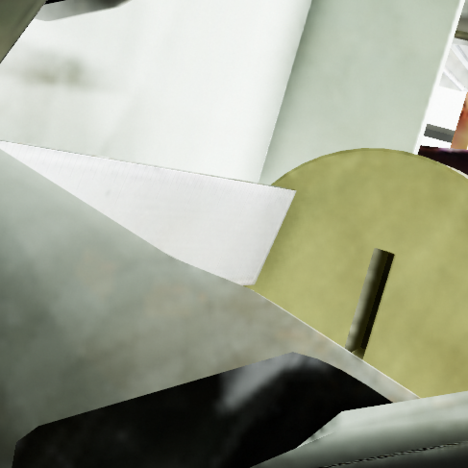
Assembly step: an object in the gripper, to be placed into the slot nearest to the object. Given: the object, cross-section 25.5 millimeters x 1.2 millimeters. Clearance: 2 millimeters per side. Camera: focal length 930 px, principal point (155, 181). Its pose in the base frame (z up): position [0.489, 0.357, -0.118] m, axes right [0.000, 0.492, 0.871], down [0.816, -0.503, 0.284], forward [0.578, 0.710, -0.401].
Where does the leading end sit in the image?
(273, 237)
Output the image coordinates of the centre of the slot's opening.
(367, 307)
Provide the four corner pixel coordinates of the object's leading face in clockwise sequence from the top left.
(292, 188), (297, 190), (254, 285), (250, 283)
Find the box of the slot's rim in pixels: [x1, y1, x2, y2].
[340, 247, 394, 367]
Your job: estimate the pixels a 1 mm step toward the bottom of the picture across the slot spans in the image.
4.0
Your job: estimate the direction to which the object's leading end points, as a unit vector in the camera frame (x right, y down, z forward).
[0.50, 0.07, 0.86]
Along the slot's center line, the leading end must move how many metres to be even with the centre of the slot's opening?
Can't tell exactly from nearly end-on: roughly 0.000 to 0.018 m. A look from the side would settle it.
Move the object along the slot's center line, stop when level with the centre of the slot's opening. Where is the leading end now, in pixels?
(289, 236)
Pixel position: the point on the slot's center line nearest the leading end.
(355, 312)
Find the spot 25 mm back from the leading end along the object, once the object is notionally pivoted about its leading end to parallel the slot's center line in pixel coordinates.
(240, 239)
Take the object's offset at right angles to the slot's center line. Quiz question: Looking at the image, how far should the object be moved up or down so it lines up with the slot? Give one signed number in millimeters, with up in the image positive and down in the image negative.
-17 mm
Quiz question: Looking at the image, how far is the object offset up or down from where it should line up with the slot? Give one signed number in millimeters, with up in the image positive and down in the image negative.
+17 mm
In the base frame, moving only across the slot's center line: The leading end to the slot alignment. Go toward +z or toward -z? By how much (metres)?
+z, 0.024 m
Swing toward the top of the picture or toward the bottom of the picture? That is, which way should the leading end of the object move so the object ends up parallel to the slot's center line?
Up
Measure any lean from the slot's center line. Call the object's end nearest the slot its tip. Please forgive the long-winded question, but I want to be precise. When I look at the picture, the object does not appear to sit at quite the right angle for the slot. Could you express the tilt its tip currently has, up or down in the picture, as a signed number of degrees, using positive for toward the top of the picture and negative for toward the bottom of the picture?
-2°
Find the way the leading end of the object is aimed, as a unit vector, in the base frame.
[0.56, 0.82, 0.11]
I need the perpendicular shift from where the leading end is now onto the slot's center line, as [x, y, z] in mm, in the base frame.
[9.0, -6.0, 24.1]
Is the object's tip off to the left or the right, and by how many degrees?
The right, 6°
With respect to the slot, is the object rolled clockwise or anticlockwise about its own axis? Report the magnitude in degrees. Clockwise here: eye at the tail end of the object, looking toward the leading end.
Clockwise, 8 degrees
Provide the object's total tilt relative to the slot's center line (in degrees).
6 degrees
